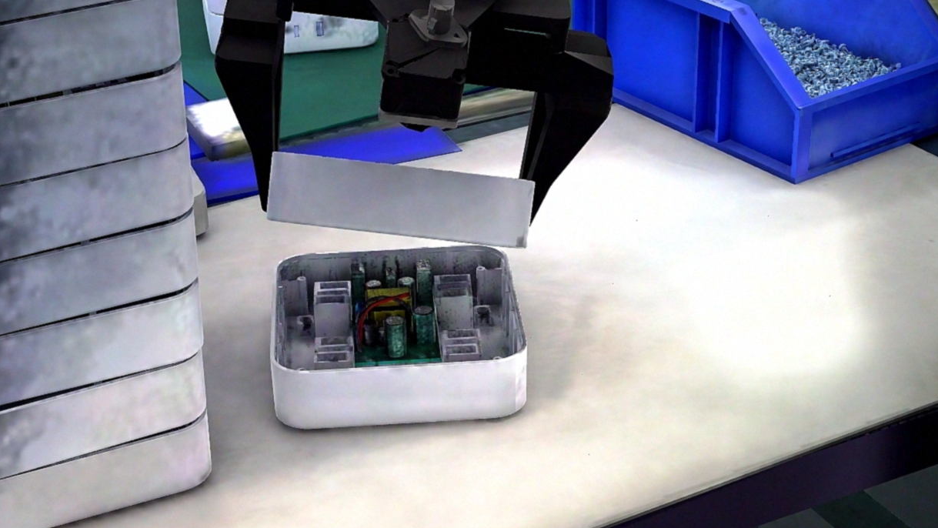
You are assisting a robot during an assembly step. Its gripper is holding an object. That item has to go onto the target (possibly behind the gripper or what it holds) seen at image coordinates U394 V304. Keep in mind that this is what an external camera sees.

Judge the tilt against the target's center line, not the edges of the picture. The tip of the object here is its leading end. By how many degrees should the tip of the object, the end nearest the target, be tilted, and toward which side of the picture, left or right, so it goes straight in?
9° to the right
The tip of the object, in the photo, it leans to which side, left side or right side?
left
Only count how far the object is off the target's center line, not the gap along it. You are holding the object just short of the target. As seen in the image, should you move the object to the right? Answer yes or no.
No
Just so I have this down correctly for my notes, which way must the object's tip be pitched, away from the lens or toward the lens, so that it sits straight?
Away
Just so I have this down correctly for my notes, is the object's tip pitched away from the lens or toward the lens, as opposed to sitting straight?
Toward
